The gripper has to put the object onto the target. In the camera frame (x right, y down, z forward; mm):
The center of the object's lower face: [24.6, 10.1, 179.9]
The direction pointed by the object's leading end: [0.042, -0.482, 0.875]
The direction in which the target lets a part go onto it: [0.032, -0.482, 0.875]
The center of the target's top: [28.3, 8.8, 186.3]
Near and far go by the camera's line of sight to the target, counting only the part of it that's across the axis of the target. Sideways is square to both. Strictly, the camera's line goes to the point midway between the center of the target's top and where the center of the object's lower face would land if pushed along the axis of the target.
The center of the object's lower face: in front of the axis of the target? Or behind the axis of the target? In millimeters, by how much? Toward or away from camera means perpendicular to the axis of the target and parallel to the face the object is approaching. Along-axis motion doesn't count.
3 mm in front
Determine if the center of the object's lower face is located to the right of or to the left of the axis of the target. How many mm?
3 mm left
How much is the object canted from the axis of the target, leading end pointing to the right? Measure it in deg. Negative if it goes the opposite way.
1
